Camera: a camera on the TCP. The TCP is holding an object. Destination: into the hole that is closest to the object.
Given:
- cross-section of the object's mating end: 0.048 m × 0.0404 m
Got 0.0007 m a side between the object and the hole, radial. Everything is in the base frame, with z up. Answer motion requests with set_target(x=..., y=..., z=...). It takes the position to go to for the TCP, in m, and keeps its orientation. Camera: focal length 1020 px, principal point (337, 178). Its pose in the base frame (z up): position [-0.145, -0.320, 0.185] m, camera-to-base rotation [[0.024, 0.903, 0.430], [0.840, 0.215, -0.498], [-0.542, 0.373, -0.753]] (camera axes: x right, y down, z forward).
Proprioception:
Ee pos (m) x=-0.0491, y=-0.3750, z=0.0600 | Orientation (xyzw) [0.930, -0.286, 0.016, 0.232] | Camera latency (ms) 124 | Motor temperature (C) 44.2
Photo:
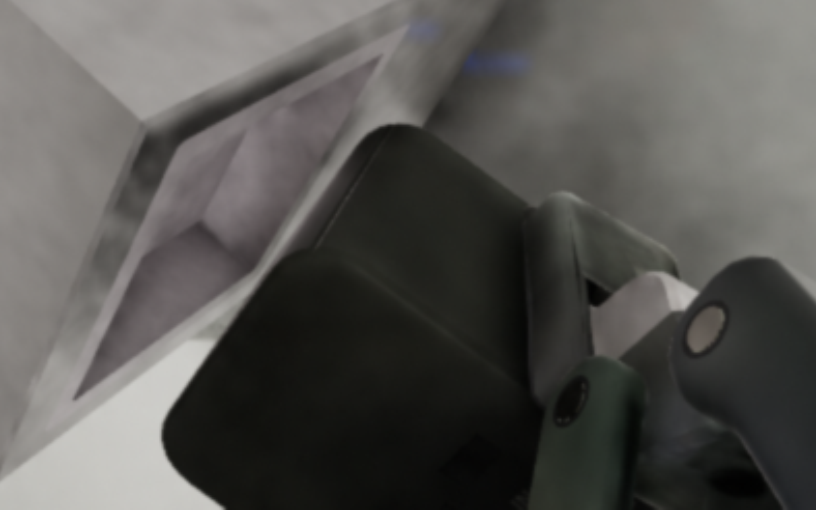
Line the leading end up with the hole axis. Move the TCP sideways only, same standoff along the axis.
set_target(x=-0.0551, y=-0.3714, z=0.0663)
